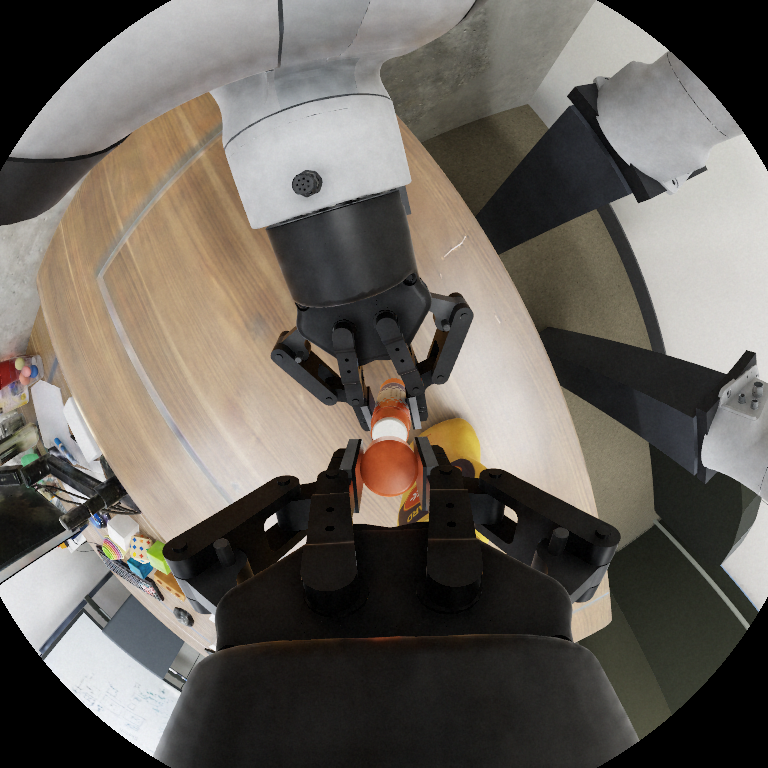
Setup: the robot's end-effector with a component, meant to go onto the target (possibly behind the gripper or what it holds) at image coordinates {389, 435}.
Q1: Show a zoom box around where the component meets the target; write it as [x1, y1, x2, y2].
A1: [320, 400, 440, 520]
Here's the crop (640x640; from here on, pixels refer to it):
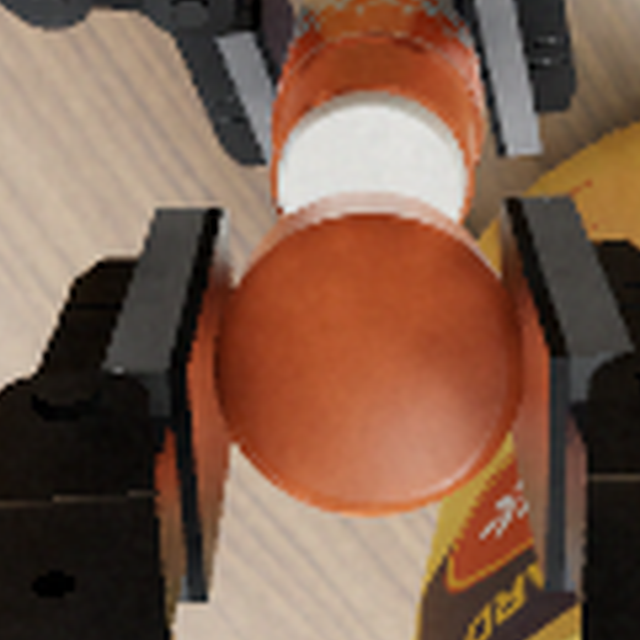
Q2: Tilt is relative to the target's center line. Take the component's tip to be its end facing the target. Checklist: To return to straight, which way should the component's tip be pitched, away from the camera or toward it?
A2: The tip should be pitched 20° toward the camera.
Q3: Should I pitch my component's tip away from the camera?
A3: No.
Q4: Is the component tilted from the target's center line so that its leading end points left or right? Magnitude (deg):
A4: 1° left
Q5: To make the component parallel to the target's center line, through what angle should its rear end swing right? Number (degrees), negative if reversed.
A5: -1
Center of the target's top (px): (369, 187)
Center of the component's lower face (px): (367, 324)
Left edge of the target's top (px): (274, 175)
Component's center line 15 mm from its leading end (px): (369, 350)
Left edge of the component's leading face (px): (232, 307)
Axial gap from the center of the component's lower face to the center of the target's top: 33.0 mm
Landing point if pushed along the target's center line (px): (383, 188)
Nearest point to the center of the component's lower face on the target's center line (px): (351, 323)
